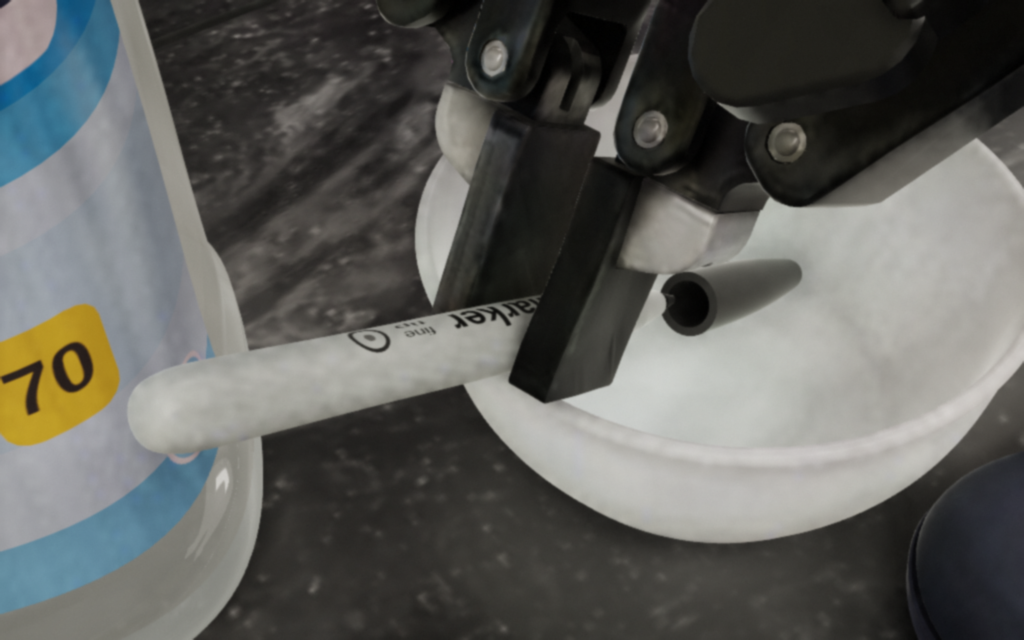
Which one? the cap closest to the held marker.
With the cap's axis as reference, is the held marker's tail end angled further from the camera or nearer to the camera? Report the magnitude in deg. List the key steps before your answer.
If it were straight, the held marker would be seen about 30° from end-on
It's seen about 29° from end-on
Its tail end leans 30 - 29 = 1° nearer to the camera, so its leading end points further from the camera
So: nearer, 1°

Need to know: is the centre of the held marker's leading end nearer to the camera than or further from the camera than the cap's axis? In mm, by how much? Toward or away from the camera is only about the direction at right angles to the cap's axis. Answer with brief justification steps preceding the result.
Leading end at [673, 299], cap at [687, 304]
Gap along the axis ≈ 7.5 mm
Pushed straight in, it lands at [691, 293]
Its miss has a component of 6.6 px nearer to the camera
Scale that way ≈ 4.47 px/mm
Offset = 6.6 / 4.47 = 1.5 mm
So: nearer, 1.5 mm

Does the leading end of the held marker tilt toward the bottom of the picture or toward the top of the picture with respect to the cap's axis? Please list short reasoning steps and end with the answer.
Leading end at [673, 299]
50 mm back along its center line: [522, 333]
If it were straight, that would be at [518, 343]
The difference has a component of 8.9 px toward the top of the picture
At about 6.34 px/mm, that's 8.9 / 6.34 = 1.4 mm
Its tail end leans asin(1.4 / 50) = 2° that way, so its leading end points toward the bottom of the picture
So: down

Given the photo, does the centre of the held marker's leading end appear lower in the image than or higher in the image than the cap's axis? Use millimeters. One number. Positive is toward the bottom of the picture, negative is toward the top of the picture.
-1.7

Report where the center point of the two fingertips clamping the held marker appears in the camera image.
[517, 359]

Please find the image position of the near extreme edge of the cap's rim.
[708, 298]

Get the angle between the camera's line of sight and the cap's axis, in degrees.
30°

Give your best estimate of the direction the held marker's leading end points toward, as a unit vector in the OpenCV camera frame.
[0.59, -0.12, 0.80]

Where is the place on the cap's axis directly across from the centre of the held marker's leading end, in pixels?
[669, 309]
